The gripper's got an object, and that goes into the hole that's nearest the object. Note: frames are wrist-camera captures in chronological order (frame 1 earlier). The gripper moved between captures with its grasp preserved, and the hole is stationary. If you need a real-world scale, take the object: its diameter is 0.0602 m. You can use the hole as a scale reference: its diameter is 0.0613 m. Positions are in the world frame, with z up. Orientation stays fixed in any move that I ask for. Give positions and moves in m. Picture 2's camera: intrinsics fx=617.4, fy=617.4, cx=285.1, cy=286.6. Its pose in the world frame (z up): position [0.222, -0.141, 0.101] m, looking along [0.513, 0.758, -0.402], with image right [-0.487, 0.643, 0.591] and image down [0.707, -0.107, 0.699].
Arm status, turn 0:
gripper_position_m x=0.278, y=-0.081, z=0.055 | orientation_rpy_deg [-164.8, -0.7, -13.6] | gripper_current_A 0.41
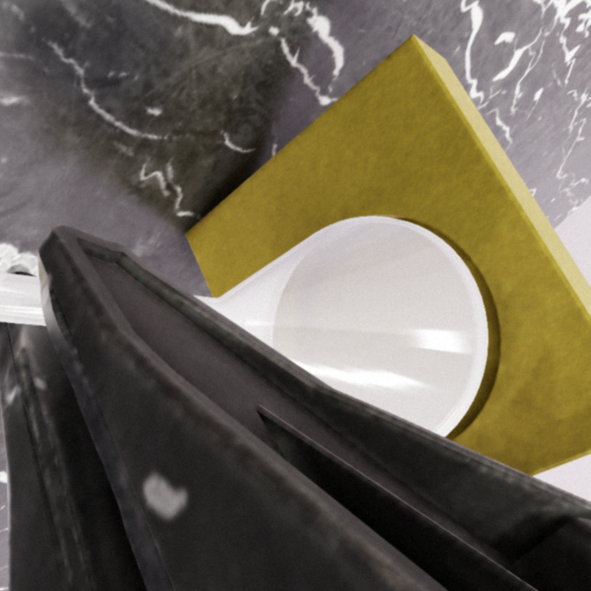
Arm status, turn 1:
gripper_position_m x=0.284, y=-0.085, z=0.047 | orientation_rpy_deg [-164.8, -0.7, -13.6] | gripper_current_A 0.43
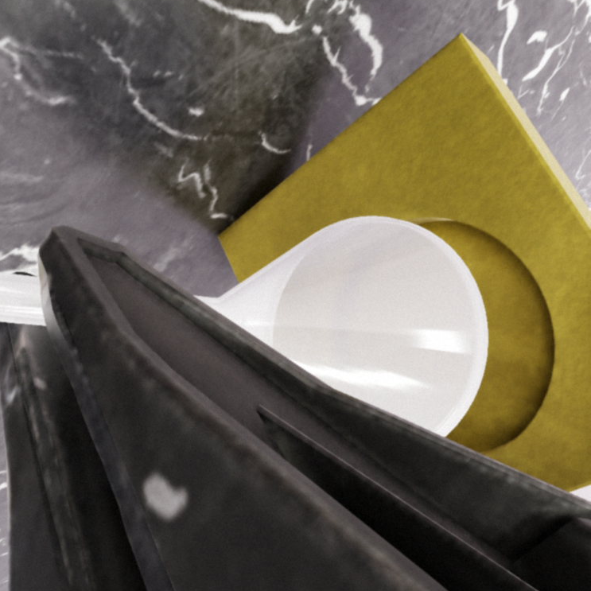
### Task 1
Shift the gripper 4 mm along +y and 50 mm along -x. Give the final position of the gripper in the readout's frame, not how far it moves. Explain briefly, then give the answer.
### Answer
Now at x=0.284, y=-0.085, z=0.047
Move by x=-0.050, y=0.004, z=0.000
x: 0.284 - 0.050 = 0.234
y: -0.085 + 0.004 = -0.081
z: 0.047 + 0.000 = 0.047
Answer: x=0.234, y=-0.081, z=0.047
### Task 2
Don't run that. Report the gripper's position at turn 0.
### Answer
x=0.278, y=-0.081, z=0.055
